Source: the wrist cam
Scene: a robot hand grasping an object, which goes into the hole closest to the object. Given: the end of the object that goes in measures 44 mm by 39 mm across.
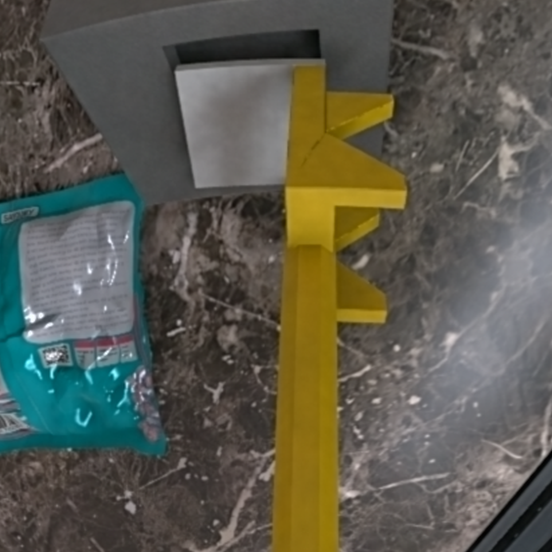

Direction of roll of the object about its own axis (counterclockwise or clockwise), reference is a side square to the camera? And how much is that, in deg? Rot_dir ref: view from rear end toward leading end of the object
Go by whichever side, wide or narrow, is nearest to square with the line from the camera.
counterclockwise, 10 degrees
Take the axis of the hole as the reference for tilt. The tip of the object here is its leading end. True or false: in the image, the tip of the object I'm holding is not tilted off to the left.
True
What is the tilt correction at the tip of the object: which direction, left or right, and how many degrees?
Left, 4°
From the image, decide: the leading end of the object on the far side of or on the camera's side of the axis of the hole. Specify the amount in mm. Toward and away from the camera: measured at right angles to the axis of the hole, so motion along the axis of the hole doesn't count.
far side, 5.4 mm
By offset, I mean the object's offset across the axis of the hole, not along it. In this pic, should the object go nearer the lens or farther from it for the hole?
Nearer
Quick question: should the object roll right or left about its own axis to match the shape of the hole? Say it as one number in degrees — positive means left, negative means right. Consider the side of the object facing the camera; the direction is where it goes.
3
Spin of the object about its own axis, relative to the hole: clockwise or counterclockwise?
clockwise
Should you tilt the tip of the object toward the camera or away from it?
toward
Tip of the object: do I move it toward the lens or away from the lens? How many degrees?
Toward the lens, 19°
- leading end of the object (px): (254, 122)
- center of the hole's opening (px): (250, 86)
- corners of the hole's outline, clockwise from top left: (161, 46), (319, 28), (325, 126), (197, 137)
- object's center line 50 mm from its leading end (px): (240, 228)
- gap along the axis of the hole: 10.2 mm
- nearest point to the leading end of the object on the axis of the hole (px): (250, 111)
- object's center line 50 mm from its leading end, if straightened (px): (253, 266)
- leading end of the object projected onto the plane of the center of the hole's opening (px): (255, 98)
